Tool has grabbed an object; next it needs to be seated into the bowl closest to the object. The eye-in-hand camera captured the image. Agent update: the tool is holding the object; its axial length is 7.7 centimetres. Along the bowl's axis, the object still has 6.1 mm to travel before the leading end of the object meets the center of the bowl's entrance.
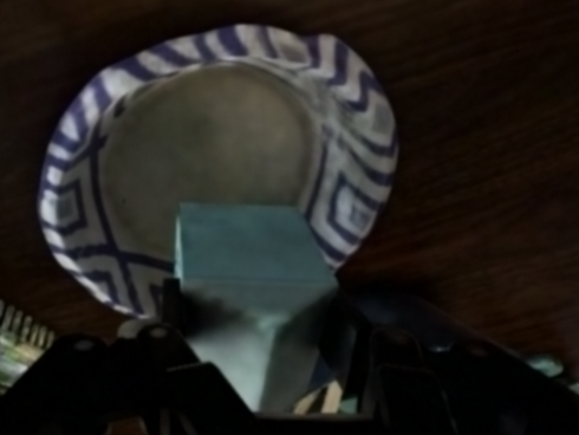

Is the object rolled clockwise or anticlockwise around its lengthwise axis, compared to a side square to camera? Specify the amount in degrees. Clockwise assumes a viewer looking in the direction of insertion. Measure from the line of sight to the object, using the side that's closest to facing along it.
15.3° clockwise
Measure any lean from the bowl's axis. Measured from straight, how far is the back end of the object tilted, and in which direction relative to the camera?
8.0°, toward the camera
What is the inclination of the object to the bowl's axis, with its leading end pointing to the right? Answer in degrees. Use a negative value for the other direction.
2.6
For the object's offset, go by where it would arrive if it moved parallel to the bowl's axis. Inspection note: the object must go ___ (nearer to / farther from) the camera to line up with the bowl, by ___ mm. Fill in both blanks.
Nearer to, 18.5 mm
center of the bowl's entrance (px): [222, 213]
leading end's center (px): [231, 254]
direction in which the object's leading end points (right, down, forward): [-0.04, -0.59, 0.80]
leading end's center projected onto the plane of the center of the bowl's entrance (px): [229, 245]
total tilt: 8.4°
